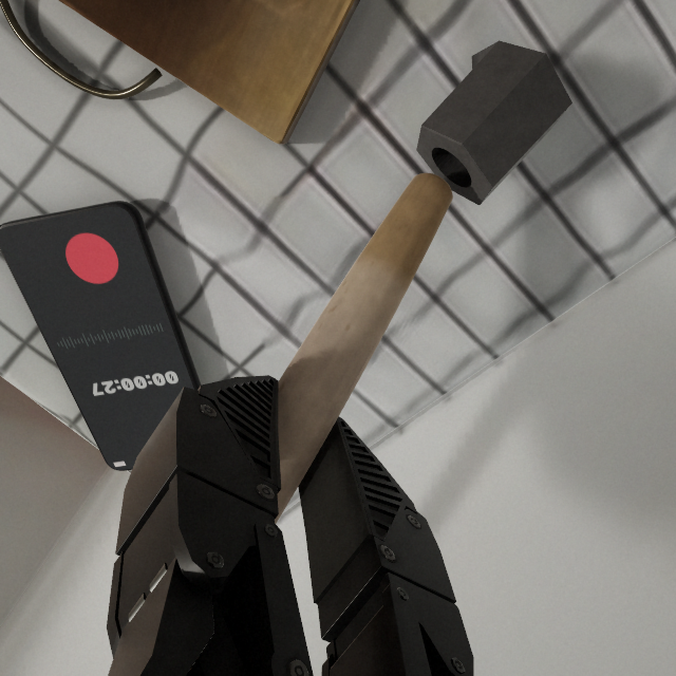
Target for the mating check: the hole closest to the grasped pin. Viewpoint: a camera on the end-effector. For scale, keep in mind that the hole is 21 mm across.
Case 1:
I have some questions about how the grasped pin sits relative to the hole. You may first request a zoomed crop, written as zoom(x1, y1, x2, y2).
zoom(250, 80, 500, 330)
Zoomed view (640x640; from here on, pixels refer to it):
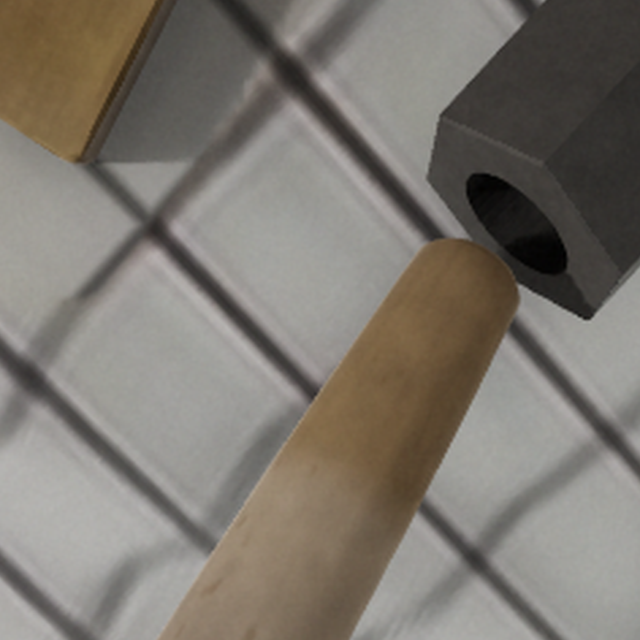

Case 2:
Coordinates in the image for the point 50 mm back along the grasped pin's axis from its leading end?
(318, 530)

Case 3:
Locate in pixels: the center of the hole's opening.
(515, 225)

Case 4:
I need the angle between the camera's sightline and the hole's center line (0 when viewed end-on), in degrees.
69°

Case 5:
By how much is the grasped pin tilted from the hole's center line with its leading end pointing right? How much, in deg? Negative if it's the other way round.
-11

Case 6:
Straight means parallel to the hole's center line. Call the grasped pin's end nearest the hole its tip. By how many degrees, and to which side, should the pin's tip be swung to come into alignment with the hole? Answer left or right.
11 degrees, right

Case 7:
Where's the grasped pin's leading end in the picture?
(476, 266)

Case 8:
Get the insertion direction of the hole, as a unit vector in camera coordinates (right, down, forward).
[0.68, -0.73, -0.05]

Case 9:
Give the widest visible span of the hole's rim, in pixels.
134 px

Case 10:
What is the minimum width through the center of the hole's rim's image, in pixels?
54 px

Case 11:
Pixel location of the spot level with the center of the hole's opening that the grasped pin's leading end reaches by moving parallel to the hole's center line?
(514, 224)

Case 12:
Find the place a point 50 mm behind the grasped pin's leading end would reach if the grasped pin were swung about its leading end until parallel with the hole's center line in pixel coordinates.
(258, 499)

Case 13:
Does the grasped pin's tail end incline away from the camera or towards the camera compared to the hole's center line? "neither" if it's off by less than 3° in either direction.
towards

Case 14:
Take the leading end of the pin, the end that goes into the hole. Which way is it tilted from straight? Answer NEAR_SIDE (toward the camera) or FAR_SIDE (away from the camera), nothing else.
FAR_SIDE

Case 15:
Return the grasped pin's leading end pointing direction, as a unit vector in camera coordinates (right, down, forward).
[0.51, -0.85, 0.15]
